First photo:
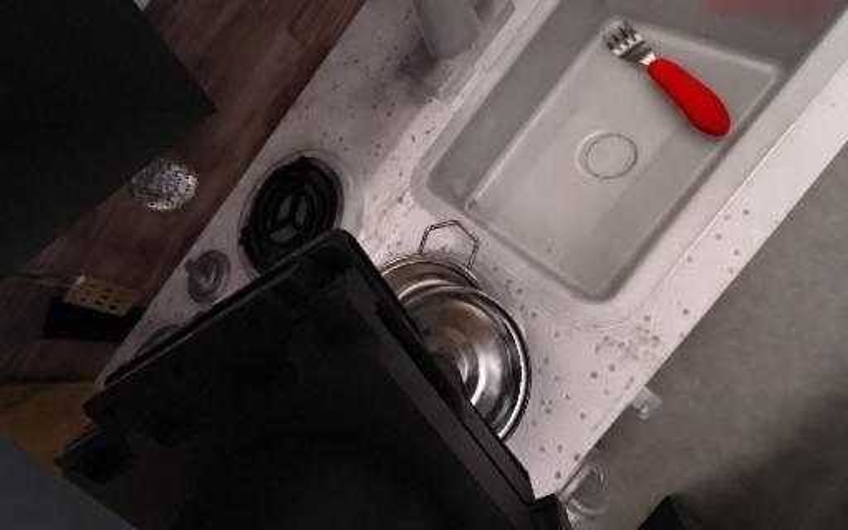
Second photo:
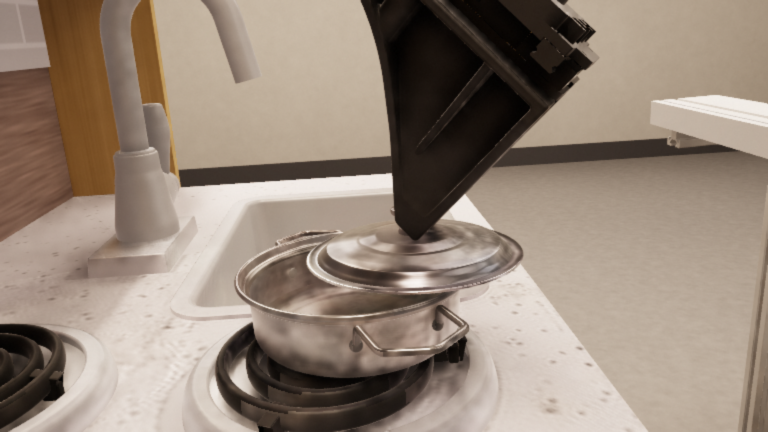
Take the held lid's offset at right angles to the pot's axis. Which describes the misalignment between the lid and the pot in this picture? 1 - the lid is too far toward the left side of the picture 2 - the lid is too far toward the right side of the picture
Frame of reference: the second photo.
2

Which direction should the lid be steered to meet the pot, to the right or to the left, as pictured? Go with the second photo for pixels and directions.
It should be steered to the left.

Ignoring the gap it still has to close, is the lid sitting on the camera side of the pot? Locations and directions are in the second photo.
No
